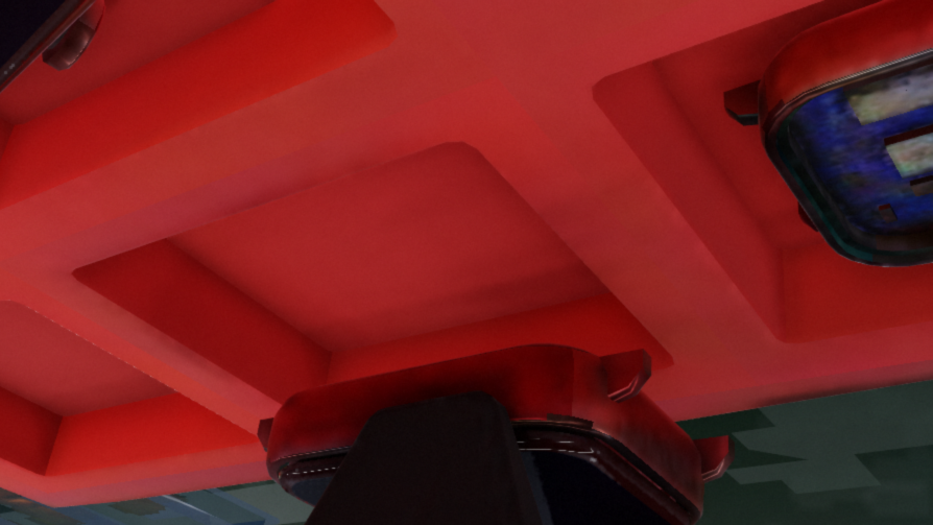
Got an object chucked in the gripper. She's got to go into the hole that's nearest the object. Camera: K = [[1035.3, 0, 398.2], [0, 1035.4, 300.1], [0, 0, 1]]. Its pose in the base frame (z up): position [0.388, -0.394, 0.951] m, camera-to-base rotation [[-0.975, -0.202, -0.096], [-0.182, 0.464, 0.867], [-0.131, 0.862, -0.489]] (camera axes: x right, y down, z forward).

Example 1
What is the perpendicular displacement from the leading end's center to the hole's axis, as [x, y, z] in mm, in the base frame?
[13.9, 15.0, 0.0]
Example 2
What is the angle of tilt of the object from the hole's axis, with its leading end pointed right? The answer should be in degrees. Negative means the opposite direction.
-0.4
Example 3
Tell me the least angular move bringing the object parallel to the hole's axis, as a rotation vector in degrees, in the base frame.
[0, 0, 0]
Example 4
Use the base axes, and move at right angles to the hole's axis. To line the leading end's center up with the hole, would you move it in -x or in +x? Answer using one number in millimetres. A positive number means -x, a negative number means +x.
-13.9
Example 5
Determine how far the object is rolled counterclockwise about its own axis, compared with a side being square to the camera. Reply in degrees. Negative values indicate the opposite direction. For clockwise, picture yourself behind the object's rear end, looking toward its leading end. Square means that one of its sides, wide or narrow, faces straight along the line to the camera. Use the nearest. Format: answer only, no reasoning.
+33.6
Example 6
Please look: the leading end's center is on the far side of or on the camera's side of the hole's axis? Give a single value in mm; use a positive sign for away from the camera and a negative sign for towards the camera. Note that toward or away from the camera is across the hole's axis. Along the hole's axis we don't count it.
-12.8
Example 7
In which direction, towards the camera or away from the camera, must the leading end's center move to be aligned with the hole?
Away
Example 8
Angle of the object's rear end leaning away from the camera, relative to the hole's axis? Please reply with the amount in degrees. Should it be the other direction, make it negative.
+0.1
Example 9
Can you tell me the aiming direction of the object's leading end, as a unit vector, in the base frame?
[0.01, 0.00, -1.00]
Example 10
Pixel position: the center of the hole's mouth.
[372, 321]
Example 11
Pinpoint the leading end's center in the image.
[487, 407]
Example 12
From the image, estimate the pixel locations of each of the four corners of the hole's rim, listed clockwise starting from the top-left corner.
[61, 274], [465, 137], [683, 368], [317, 429]
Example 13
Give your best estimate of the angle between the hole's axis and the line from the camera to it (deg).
62.1
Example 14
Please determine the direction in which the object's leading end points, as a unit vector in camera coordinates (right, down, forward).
[0.12, -0.86, 0.49]
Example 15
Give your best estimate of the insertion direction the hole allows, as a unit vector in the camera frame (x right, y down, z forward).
[0.13, -0.86, 0.49]
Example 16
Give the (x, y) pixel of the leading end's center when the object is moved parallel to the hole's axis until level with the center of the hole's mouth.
[498, 290]
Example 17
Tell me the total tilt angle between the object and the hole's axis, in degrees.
0.4
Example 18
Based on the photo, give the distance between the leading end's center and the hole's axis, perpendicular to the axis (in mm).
20.5
